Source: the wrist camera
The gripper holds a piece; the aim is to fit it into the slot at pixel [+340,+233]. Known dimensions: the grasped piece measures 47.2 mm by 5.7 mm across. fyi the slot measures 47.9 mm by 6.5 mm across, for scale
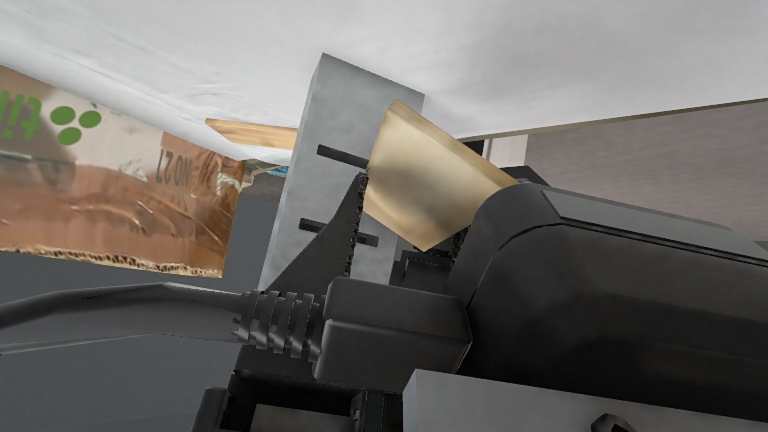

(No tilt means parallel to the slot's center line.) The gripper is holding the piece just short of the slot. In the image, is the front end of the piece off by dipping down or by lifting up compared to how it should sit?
down

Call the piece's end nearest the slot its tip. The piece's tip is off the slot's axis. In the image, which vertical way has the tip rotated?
Down

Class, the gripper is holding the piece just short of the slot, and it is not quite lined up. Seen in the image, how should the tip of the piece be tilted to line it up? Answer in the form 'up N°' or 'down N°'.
up 11°

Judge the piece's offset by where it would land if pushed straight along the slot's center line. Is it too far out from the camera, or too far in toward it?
Too far out from the camera, 25 mm.

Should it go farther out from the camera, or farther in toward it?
Farther in toward the camera, 25 mm.

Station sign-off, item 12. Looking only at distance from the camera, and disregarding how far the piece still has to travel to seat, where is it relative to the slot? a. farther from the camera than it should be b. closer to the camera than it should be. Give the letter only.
a

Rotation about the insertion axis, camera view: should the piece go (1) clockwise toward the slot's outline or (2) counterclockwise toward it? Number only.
2

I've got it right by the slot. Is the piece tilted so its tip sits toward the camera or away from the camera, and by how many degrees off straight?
Tip away from the camera, 9°

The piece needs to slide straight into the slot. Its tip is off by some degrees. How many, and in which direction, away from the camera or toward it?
9 degrees, away from the camera.

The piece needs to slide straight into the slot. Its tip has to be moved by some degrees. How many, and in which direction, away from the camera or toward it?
9 degrees, toward the camera.

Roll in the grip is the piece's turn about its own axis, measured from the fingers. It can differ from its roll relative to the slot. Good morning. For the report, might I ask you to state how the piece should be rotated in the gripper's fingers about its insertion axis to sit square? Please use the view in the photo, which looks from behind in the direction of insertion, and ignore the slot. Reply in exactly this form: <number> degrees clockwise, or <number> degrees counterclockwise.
23 degrees counterclockwise
